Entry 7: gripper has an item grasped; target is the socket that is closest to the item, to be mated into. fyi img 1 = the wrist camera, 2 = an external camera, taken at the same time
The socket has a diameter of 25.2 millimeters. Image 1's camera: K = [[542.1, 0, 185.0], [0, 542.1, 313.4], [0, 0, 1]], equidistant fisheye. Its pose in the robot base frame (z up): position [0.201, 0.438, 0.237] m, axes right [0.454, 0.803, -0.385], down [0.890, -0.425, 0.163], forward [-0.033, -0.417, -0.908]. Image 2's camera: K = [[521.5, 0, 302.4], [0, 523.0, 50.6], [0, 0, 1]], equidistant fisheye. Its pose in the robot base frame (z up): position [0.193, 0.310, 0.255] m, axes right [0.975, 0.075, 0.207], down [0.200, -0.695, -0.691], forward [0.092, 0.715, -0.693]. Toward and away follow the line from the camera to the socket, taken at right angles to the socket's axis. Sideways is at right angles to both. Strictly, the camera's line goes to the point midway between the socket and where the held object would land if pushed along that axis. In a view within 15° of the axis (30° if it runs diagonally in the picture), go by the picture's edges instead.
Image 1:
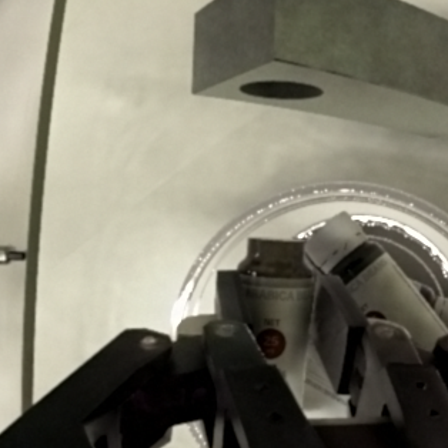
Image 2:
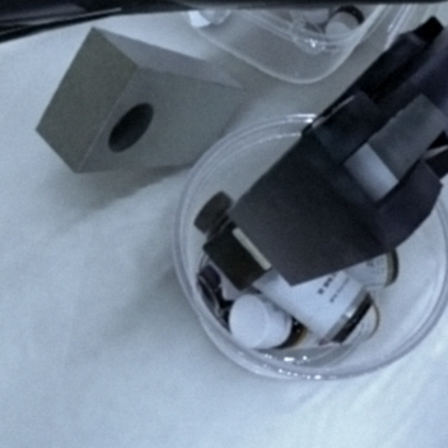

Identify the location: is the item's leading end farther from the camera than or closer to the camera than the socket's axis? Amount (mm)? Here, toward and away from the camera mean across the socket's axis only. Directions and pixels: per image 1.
Farther, 7.1 mm
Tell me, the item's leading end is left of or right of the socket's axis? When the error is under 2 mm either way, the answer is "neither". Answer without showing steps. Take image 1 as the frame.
neither
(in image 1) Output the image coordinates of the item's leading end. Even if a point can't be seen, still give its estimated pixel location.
(276, 238)
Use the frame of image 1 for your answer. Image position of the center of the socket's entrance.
(281, 90)
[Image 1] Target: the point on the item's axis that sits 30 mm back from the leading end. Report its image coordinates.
(270, 333)
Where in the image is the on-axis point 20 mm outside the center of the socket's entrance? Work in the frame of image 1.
(279, 156)
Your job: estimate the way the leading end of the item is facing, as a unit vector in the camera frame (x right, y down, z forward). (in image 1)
[0.04, -0.98, -0.19]
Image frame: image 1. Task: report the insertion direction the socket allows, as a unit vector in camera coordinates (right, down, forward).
[0.04, -0.98, -0.19]
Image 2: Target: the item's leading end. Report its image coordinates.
(209, 209)
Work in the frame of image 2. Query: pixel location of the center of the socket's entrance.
(131, 128)
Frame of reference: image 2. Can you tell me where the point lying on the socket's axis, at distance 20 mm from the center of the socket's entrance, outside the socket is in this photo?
(165, 158)
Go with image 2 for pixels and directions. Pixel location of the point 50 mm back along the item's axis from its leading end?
(313, 290)
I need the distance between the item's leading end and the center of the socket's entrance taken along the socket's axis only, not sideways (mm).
44.8 mm
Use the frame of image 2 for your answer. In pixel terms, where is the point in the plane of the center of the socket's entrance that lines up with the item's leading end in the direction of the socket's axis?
(130, 139)
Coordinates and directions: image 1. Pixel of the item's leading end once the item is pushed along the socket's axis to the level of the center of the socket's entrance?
(282, 95)
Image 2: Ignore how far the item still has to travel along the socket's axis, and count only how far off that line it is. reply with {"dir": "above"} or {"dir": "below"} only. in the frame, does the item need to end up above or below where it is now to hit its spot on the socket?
{"dir": "above"}
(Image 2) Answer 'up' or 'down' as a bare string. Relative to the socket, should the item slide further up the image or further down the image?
up
